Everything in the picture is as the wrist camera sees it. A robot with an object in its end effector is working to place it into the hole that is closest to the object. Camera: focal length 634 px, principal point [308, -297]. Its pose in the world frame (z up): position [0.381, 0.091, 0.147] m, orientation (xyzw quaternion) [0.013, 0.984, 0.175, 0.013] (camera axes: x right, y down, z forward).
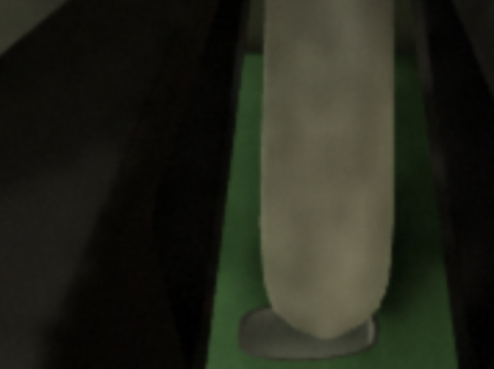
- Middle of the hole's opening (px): [308, 329]
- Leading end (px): [325, 315]
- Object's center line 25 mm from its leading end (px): [327, 222]
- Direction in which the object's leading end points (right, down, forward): [0.00, 0.97, 0.24]
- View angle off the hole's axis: 25 deg
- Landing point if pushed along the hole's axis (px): [325, 318]
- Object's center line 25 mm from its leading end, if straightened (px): [327, 237]
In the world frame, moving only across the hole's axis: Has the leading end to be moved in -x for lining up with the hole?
No
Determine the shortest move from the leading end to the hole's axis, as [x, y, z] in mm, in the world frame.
[3.6, -0.1, 1.8]
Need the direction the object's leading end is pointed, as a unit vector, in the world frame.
[0.03, 0.99, 0.11]
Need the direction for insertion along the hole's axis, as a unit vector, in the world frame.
[0.03, 1.00, 0.00]
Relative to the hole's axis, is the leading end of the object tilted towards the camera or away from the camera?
Towards
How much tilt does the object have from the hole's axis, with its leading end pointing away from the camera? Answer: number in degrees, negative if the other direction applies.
-6
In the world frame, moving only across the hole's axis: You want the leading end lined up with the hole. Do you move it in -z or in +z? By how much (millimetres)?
2 mm +z
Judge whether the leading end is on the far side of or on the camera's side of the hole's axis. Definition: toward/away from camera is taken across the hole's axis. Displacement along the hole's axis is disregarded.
Far side
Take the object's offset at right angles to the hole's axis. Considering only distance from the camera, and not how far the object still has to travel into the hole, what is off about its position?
It is too far from the camera
